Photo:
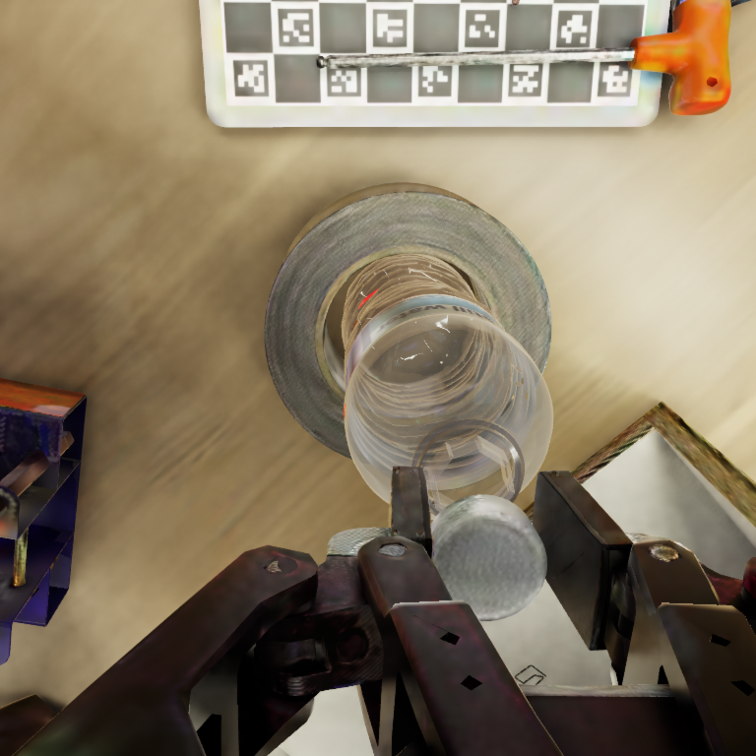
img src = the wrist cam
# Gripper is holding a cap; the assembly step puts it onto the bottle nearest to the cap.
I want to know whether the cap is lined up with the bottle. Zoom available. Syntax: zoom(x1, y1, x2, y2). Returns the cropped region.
zoom(370, 370, 610, 610)
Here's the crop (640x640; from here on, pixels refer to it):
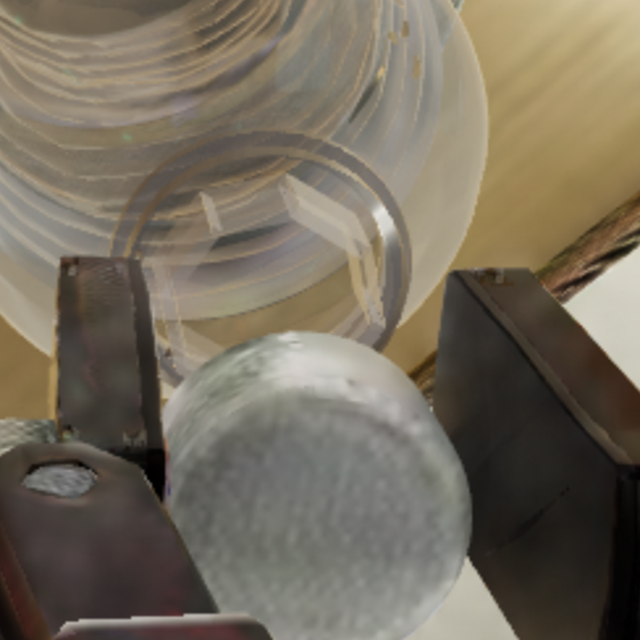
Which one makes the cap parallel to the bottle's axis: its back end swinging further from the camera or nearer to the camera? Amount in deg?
Further, 1.4°
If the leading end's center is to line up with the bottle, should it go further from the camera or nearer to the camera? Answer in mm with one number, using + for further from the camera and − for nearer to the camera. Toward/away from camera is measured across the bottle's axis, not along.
-5.7
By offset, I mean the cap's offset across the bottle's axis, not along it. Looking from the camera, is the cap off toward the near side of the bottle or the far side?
Far side
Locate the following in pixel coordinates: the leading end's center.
(293, 472)
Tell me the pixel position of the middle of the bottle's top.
(271, 311)
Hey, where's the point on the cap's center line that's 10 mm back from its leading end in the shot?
(316, 535)
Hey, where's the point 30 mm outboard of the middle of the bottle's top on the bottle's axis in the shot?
(332, 488)
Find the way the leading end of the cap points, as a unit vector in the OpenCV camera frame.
[-0.06, -0.29, 0.96]
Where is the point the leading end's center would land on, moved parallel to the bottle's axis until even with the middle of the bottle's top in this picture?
(261, 371)
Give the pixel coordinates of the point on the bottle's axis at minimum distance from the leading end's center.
(304, 407)
